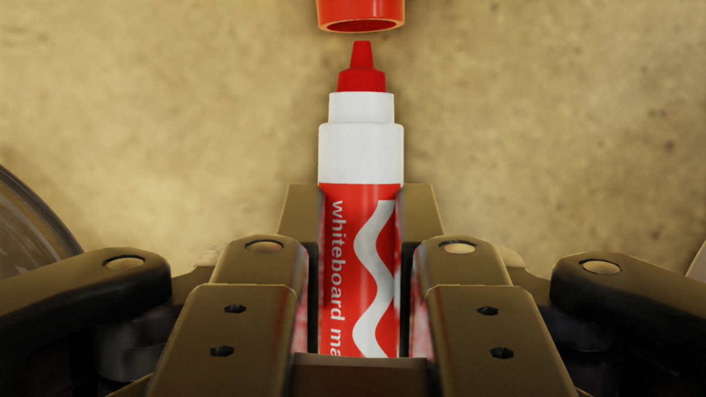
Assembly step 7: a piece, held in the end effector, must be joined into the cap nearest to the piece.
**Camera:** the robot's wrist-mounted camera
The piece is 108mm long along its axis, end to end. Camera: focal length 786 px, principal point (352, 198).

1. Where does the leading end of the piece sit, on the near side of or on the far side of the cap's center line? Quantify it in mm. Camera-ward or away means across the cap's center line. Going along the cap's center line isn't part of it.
1 mm to the far side
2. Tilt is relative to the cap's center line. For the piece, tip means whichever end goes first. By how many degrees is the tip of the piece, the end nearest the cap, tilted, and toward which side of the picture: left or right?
3° to the right
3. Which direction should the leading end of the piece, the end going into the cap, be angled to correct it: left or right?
left
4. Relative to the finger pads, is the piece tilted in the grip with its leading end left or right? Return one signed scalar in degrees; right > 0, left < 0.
-1
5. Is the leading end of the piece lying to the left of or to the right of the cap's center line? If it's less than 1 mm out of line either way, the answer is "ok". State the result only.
ok
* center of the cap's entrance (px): (361, 25)
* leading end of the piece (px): (362, 41)
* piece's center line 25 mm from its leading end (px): (360, 172)
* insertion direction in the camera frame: [-0.05, -1.00, -0.05]
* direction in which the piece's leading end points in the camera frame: [0.01, -1.00, -0.05]
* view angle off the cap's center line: 81 degrees
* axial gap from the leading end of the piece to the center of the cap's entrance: 3 mm
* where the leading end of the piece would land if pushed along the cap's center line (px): (361, 26)
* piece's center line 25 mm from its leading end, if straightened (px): (368, 172)
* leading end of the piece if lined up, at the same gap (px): (362, 41)
